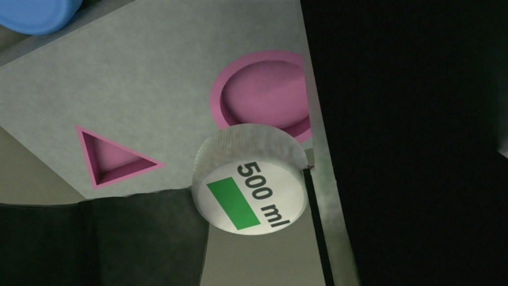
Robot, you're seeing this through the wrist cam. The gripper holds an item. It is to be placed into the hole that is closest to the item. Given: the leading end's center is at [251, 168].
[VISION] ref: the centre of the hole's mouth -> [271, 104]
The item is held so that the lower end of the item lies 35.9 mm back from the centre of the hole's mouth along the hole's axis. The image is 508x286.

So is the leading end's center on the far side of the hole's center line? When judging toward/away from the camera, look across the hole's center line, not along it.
no
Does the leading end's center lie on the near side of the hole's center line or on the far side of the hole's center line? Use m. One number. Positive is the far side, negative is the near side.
-0.005
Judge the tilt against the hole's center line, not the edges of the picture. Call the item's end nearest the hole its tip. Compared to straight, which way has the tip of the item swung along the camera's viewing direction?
Away from the camera
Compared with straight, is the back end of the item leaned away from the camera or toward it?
Toward the camera
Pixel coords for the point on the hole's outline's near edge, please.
[271, 59]
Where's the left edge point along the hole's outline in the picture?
[219, 105]
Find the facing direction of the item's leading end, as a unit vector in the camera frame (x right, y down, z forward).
[0.01, -0.63, 0.78]
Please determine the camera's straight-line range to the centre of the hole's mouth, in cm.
14.7 cm
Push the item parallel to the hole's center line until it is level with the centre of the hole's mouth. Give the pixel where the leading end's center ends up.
[252, 94]
